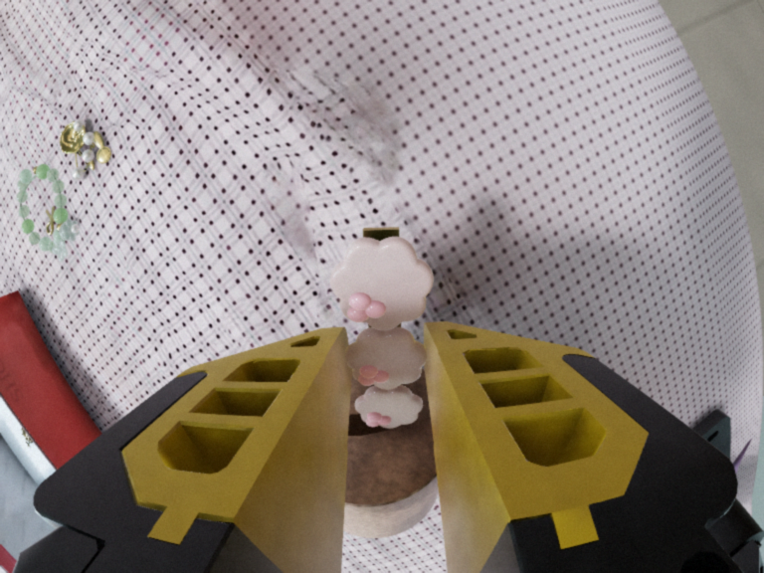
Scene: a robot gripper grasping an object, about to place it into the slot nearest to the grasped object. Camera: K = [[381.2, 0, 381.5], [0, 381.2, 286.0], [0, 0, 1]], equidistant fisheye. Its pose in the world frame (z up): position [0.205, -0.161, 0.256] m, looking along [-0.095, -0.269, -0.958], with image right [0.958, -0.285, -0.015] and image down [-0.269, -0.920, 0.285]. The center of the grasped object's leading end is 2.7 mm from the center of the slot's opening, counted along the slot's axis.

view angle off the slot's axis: 28.2°
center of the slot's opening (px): [366, 421]
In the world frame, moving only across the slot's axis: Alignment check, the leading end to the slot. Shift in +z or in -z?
-z
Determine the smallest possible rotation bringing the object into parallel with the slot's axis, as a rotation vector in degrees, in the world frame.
[0, 0, 0]
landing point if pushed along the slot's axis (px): [390, 429]
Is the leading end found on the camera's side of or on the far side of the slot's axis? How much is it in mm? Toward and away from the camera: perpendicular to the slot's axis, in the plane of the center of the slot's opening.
3.8 mm to the camera's side
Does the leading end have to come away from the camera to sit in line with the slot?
yes
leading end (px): [390, 425]
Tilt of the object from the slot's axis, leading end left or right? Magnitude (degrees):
0.2° right
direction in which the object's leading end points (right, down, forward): [0.04, 0.74, 0.67]
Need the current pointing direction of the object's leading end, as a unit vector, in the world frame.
[-0.23, -0.87, -0.43]
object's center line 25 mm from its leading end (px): [387, 381]
